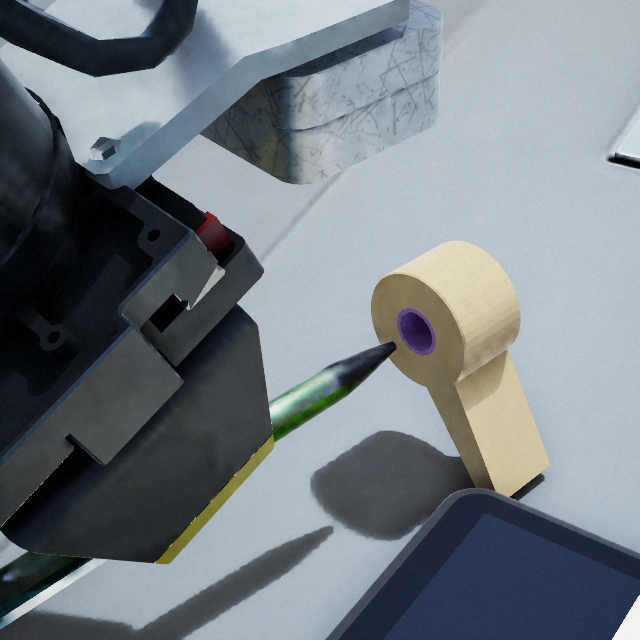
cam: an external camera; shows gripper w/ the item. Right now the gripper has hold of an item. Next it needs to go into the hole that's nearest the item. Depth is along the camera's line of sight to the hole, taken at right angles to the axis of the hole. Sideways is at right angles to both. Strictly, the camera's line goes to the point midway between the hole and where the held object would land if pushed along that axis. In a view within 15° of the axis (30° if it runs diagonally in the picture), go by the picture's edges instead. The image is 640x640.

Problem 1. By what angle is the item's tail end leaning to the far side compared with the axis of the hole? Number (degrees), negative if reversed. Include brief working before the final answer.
If it were straight, the item would be seen about 53° from end-on
It's seen about 59° from end-on
Its tail end leans 59 - 53 = 6° to the far side, so its leading end points to the near side
Answer: +6
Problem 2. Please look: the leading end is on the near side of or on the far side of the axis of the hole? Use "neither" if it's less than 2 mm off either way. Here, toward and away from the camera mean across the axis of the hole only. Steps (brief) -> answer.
Leading end at (395, 343), hole at (416, 331)
Gap along the axis ≈ 9.9 mm
Pushed straight in, it lands at (420, 328)
Its miss has a component of 5.9 px to the near side
Scale that way ≈ 2.25 px/mm
Offset = 5.9 / 2.25 = 2.6 mm
Answer: near side
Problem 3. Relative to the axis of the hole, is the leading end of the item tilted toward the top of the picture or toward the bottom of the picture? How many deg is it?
up, 1°
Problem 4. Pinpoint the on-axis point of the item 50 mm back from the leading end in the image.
(249, 436)
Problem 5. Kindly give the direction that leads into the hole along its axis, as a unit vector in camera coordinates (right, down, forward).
[0.72, -0.41, 0.56]
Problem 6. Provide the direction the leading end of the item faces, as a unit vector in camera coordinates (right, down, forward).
[0.76, -0.45, 0.48]
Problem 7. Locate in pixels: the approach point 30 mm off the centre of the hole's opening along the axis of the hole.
(337, 379)
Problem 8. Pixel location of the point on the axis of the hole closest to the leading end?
(391, 347)
